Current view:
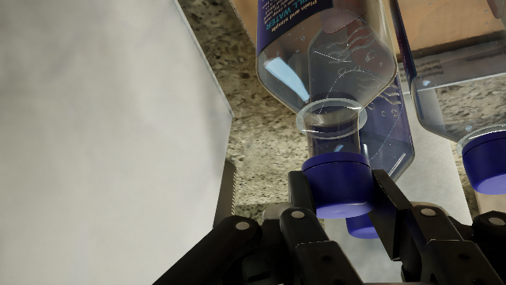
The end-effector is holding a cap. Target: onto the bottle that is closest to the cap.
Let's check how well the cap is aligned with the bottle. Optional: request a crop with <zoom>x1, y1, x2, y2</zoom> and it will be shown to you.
<zoom>270, 120, 400, 250</zoom>
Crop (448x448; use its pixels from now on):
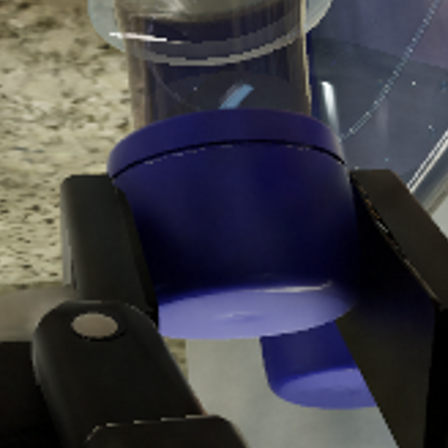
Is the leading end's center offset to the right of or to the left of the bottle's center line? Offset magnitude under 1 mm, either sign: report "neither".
neither
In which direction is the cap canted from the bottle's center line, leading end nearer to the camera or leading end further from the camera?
Nearer
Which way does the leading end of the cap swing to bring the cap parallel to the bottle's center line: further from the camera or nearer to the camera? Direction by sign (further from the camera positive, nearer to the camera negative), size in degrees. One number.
7.6
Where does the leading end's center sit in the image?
(219, 148)
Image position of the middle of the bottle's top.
(221, 117)
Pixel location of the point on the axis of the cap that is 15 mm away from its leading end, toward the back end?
(233, 262)
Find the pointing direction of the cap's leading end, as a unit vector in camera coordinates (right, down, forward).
[-0.02, -0.91, 0.41]
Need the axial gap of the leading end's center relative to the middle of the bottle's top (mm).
5
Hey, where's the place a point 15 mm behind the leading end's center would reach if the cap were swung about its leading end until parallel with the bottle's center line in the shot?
(230, 257)
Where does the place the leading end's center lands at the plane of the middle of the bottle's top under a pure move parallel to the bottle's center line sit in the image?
(216, 116)
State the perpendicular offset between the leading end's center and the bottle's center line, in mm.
1
